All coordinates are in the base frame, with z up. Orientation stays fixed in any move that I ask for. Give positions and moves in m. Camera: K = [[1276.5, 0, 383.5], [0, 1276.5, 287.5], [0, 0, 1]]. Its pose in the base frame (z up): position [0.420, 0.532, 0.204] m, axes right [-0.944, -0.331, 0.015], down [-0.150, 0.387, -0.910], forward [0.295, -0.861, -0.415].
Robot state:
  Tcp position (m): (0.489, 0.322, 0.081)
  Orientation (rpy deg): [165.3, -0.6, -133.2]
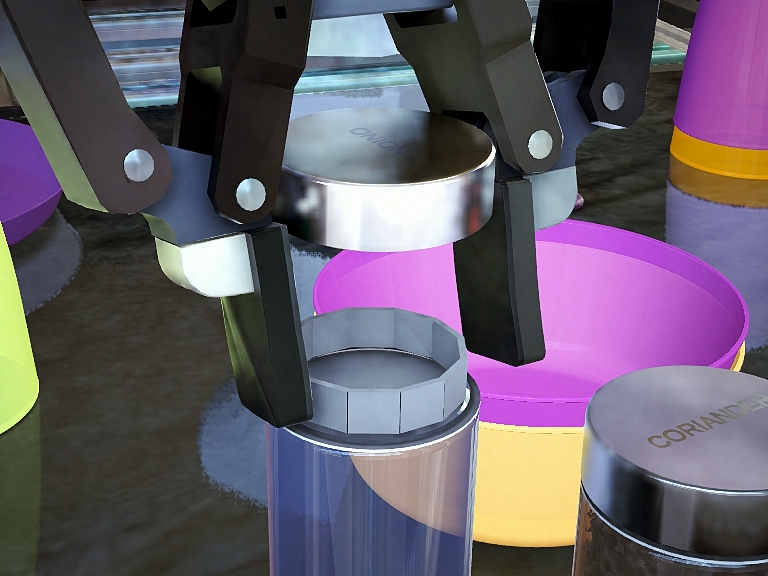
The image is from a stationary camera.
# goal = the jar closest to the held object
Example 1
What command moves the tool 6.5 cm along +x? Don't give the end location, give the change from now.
(0.065, 0.000, 0.000)
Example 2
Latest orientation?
[165.3, -0.6, -133.2]
